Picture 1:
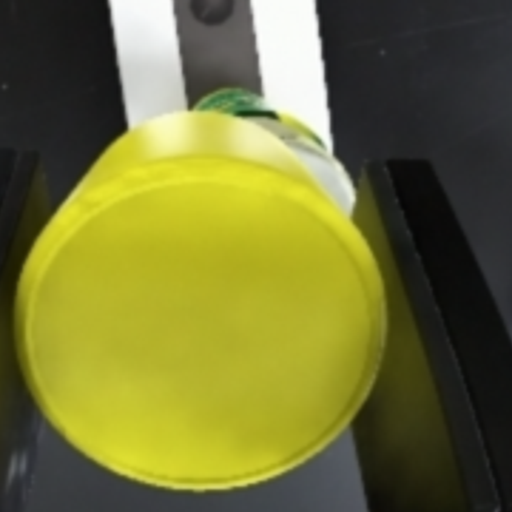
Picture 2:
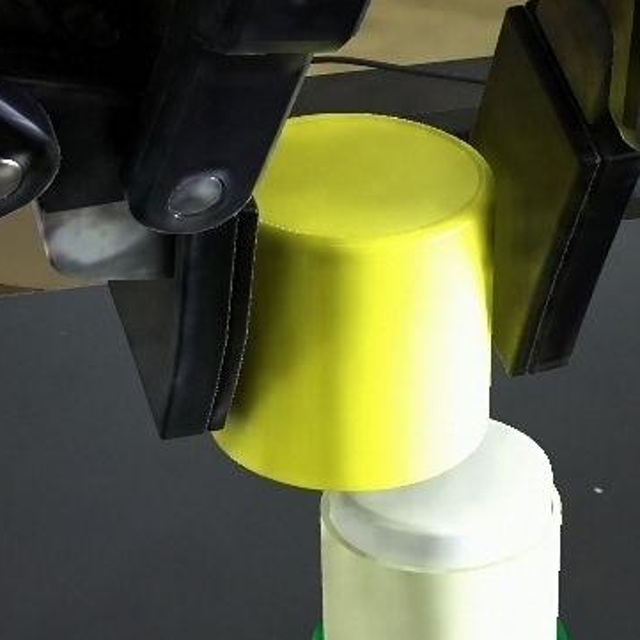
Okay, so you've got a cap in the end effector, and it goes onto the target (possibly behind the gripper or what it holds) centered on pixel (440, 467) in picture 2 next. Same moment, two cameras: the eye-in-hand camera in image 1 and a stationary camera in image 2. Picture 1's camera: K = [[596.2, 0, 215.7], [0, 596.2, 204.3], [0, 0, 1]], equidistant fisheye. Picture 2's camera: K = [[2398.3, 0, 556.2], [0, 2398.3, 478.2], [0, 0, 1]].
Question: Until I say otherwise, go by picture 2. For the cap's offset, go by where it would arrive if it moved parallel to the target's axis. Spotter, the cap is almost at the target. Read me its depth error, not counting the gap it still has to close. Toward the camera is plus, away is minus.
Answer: +1.8 mm

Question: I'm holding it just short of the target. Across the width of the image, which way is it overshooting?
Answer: To the left.

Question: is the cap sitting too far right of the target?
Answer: no
